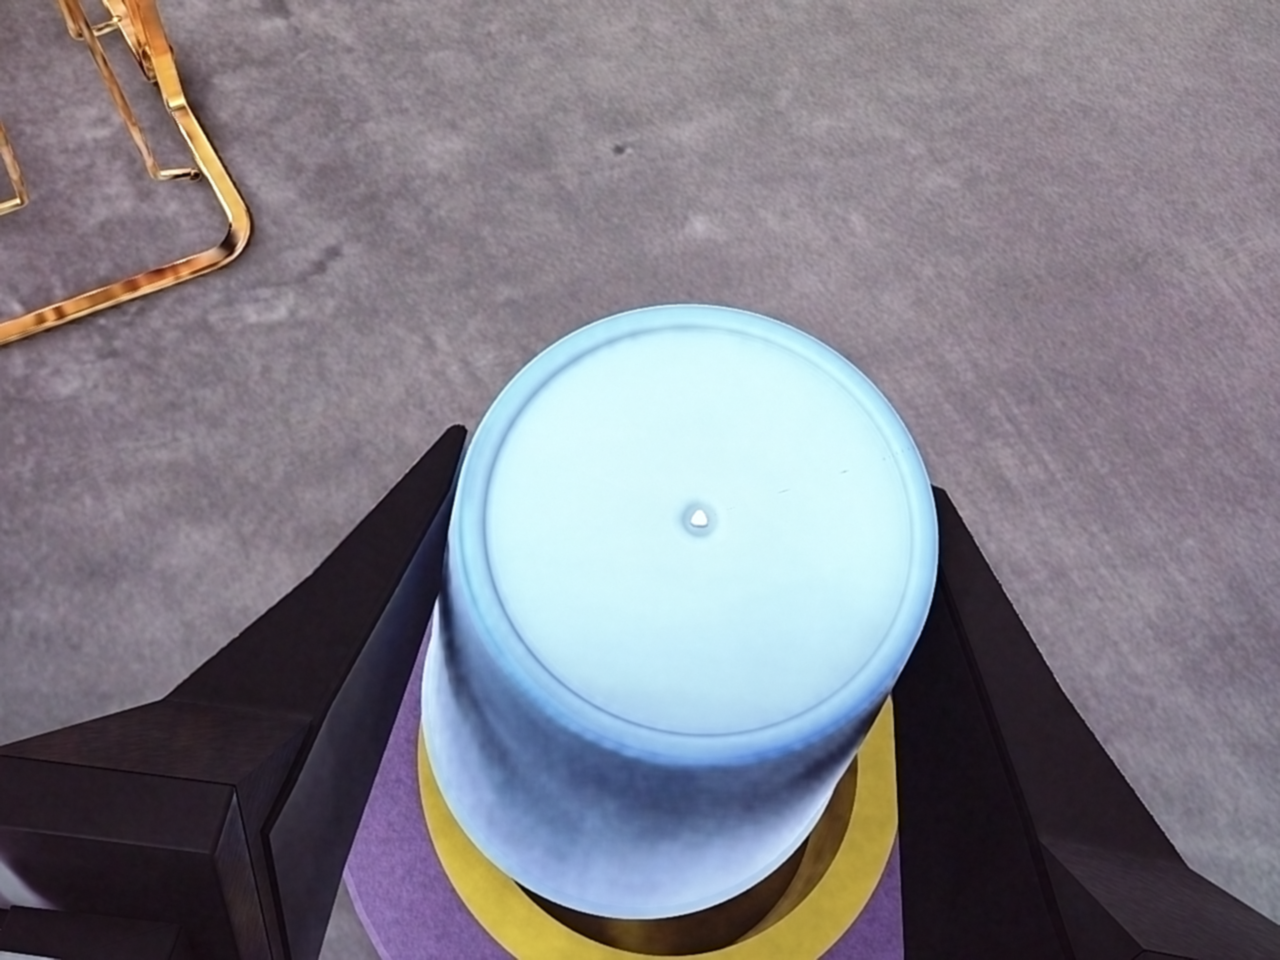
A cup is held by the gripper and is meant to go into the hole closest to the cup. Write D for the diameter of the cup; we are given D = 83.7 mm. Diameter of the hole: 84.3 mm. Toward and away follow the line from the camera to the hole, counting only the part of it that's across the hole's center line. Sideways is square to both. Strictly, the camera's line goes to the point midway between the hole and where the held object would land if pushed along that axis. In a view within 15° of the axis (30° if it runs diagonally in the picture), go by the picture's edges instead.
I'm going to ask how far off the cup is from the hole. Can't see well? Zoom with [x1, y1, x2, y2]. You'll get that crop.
[320, 200, 1080, 960]
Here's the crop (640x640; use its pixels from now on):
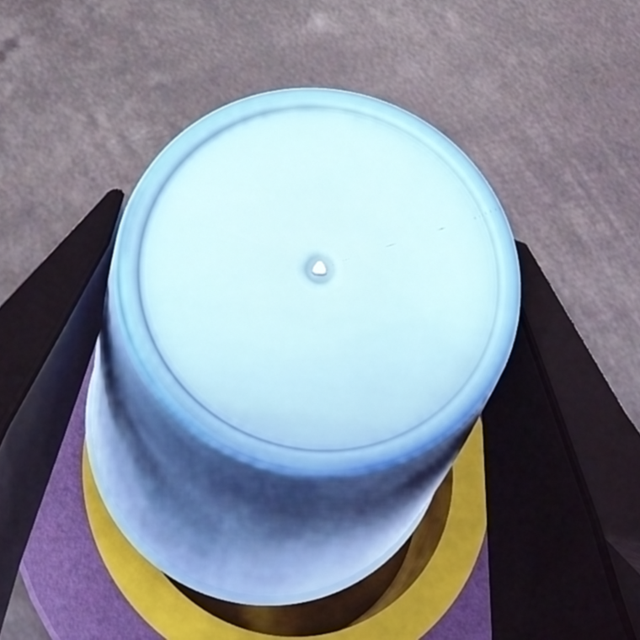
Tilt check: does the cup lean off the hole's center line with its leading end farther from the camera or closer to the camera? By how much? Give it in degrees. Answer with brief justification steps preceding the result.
Leading end at [267, 414]
50 mm back along its center line: [285, 364]
If it were straight, that would be at [303, 345]
The difference has a component of 24.9 px closer to the camera
At about 5.0 px/mm, that's 24.9 / 5.0 = 5.0 mm
Its tail end leans asin(5.0 / 50) = 6° that way, so its leading end points farther from the camera
=> Farther, 6°
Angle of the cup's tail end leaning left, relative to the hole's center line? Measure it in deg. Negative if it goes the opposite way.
1
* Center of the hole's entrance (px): [291, 459]
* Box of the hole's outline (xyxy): [123, 303, 451, 636]
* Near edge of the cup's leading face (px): [169, 576]
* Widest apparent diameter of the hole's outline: 337 px
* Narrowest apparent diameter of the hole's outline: 323 px
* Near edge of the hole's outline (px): [203, 609]
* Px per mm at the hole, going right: 4.0
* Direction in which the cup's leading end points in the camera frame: [-0.07, 0.35, 0.93]
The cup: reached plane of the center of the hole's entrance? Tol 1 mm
No
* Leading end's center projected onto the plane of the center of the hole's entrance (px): [254, 440]
